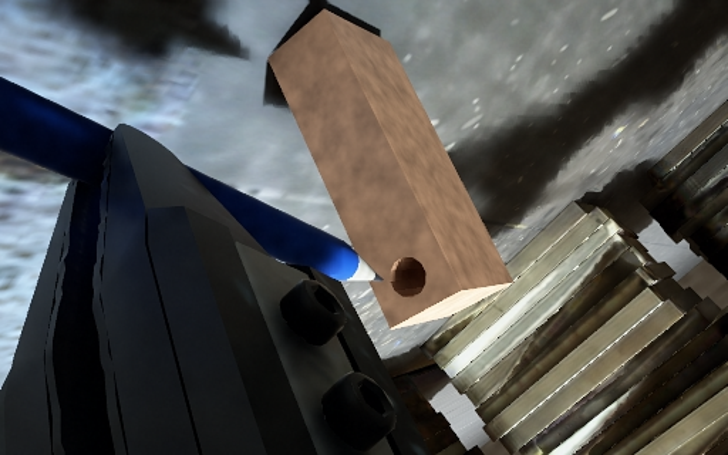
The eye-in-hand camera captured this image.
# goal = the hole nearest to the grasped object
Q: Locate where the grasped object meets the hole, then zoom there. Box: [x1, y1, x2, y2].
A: [250, 190, 440, 380]
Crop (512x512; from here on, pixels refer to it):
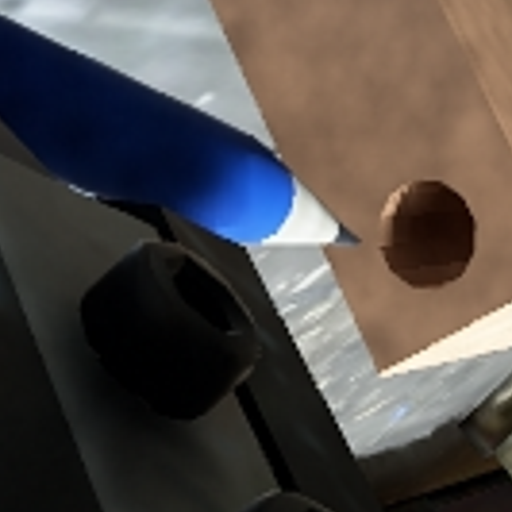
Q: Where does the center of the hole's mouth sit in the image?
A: [426, 234]
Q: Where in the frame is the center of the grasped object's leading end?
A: [357, 242]
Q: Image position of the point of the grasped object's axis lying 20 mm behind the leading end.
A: [184, 167]
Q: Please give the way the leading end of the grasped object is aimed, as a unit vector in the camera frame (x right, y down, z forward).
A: [0.58, 0.30, 0.76]
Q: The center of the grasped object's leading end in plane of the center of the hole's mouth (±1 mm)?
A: No
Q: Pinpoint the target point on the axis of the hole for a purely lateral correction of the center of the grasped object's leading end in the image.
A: [358, 241]
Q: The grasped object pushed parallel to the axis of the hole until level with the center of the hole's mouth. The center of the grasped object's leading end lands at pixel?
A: [425, 235]
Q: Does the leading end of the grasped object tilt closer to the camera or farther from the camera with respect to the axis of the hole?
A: Closer
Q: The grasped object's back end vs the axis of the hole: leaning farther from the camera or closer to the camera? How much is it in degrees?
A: 4° farther
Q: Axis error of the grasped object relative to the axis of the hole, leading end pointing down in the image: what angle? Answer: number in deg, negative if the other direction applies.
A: 17
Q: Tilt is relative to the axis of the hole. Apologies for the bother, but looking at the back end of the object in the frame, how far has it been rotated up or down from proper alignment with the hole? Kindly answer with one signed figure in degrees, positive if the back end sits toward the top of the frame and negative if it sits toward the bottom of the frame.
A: +17°
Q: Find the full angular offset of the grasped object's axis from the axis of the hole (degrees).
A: 18
